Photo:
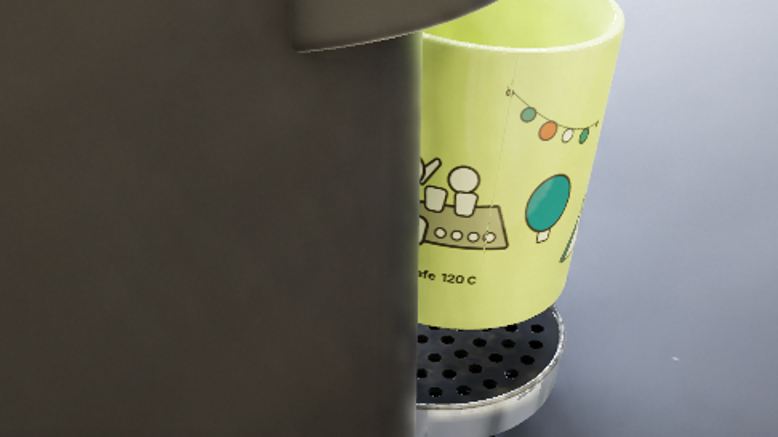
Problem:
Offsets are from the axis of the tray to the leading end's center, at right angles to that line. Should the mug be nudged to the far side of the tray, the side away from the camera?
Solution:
No

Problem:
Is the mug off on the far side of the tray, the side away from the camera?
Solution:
Yes

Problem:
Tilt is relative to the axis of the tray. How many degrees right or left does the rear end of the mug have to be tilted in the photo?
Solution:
6° left.

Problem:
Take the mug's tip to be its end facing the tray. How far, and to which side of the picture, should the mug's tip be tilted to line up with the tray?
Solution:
6° to the right

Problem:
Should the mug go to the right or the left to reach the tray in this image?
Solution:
The left

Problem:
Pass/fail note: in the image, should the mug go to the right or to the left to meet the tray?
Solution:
To the left

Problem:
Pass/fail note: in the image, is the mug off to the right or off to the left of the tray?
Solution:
Off to the right
